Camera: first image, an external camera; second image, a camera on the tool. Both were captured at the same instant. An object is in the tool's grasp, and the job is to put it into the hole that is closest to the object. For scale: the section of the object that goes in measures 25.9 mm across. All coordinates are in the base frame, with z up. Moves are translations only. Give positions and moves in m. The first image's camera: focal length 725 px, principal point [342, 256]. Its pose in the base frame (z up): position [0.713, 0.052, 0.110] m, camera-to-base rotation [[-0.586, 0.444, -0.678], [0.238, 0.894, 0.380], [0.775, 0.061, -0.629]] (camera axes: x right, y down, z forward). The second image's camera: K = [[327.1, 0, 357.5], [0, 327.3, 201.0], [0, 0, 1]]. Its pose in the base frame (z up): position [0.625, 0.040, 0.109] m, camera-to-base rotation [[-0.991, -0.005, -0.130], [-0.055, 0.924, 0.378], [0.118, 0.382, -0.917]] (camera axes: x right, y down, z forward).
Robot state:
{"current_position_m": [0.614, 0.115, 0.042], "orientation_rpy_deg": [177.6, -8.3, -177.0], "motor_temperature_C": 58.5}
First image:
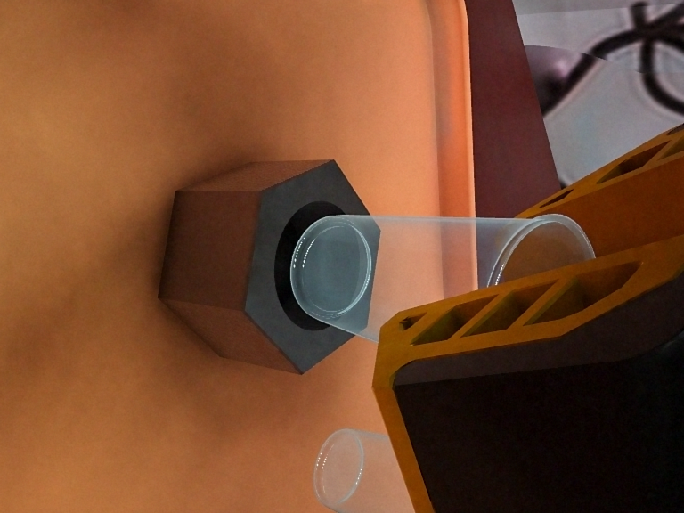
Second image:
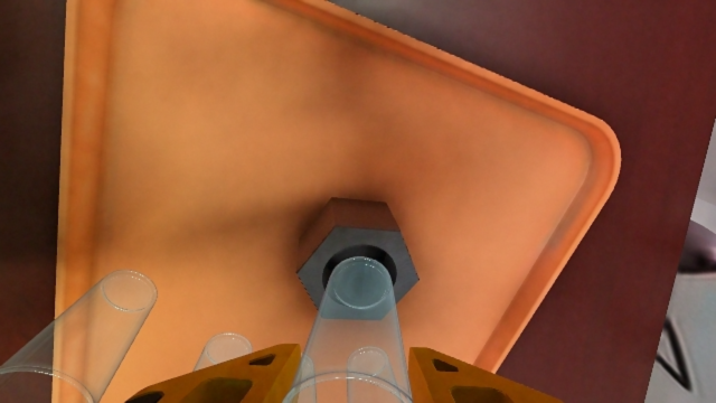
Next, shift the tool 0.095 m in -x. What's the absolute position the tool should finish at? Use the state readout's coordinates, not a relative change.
[0.519, 0.115, 0.042]

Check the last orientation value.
[177.6, -8.3, -177.0]
